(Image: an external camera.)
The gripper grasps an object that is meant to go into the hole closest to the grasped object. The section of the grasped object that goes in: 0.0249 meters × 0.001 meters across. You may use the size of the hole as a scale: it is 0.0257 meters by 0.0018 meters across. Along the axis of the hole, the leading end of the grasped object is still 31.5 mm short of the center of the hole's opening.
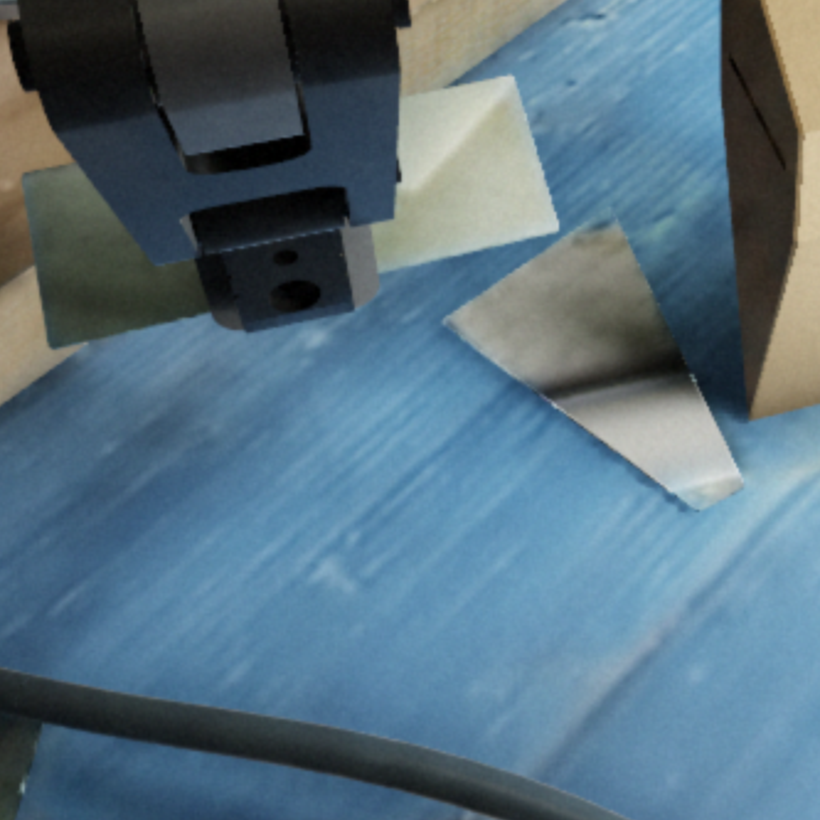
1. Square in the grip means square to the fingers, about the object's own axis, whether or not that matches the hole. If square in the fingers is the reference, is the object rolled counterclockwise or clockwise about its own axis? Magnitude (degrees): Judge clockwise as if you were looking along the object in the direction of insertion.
22° clockwise
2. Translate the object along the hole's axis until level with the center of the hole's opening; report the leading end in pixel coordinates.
(749, 107)
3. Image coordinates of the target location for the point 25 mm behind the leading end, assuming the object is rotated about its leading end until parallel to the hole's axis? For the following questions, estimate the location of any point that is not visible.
(365, 188)
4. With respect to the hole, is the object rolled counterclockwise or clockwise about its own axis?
Clockwise
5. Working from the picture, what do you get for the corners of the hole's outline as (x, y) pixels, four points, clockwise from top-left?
(729, 50), (785, 162), (785, 172), (729, 59)
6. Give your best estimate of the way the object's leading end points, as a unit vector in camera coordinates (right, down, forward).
[0.96, -0.22, 0.16]
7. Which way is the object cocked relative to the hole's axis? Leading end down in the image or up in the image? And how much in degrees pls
0°
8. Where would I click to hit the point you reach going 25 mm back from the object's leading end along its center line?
(365, 189)
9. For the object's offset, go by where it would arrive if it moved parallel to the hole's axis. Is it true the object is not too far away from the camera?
No
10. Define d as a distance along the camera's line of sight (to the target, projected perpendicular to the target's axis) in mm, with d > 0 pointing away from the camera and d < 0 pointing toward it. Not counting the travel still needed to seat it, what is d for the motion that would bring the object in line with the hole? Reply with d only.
-3.6
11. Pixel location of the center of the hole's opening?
(756, 109)
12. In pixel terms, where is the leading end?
(539, 151)
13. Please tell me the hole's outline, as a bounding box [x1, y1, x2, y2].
[729, 50, 785, 172]
